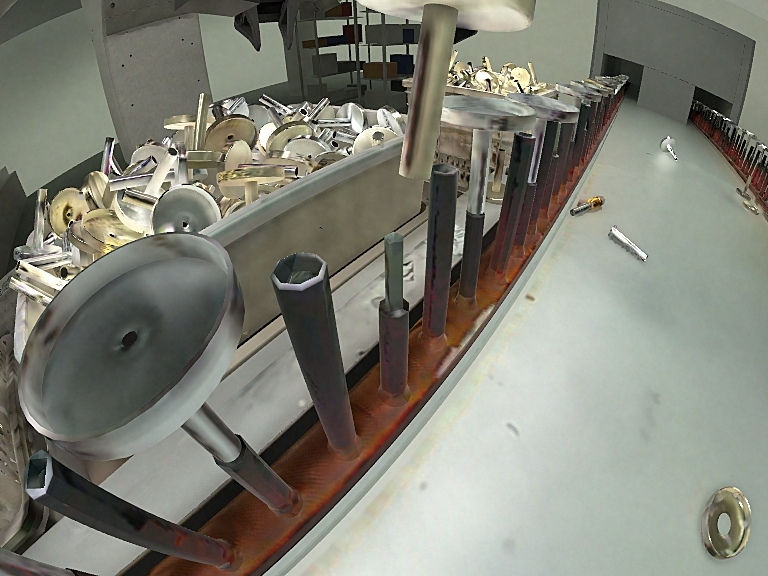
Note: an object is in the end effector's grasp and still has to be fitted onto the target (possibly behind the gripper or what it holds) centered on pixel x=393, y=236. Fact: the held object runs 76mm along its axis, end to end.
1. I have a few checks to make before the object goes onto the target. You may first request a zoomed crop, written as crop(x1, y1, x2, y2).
crop(330, 80, 510, 260)
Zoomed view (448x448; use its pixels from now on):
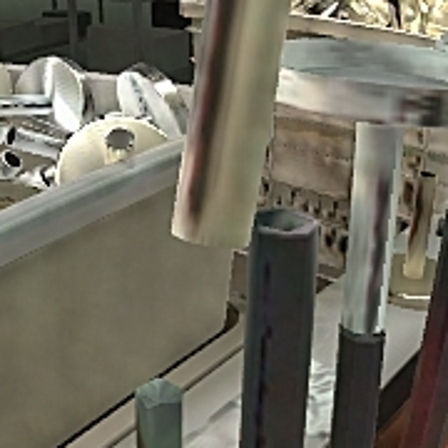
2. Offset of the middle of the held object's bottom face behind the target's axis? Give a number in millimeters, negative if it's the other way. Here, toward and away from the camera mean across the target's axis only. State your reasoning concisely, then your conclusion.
Bottom at x=210, y=237, target at x=159, y=390
Gap along the axis ≈ 27.3 mm
Pushed straight on, it lands at x=206, y=381
Its miss has a component of 9.7 px away from the viewer
Scale that way ≈ 3.22 px/mm
Offset = 9.7 / 3.22 = 3.0 mm
=> 3.0
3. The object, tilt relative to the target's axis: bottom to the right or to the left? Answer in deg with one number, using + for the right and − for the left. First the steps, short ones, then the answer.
Bottom at x=210, y=237
30 mm back along its center line: x=241, y=49
If it were straight, that would be at x=212, y=50
The difference has a component of 30.5 px to the right
At about 6.95 px/mm, that's 30.5 / 6.95 = 4.4 mm
Its back end leans asin(4.4 / 30) = 8° that way, so its bottom points to the left
=> -8
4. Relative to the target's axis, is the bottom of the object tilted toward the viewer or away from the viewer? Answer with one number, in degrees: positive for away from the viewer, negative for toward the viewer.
-10
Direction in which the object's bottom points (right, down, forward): [-0.13, 0.83, 0.54]
